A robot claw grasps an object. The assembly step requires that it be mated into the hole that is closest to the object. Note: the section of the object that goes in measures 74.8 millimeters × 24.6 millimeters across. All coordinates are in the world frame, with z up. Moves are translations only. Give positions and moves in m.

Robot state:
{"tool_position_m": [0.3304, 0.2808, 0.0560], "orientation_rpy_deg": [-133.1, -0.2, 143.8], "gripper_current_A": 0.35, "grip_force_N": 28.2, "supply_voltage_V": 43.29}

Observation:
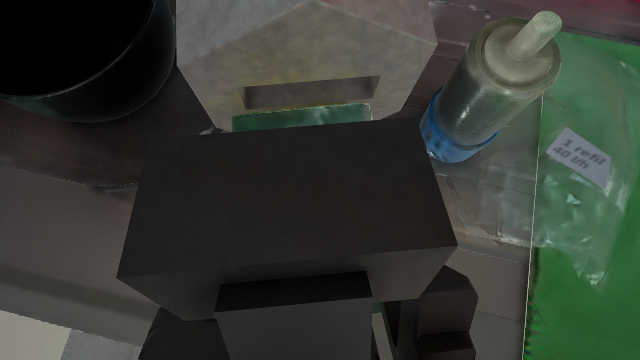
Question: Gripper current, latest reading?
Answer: 0.35 A

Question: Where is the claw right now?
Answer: [0.3304, 0.2808, 0.0560]

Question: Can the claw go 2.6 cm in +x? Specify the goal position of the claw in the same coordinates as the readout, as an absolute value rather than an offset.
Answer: [0.3564, 0.2808, 0.0560]
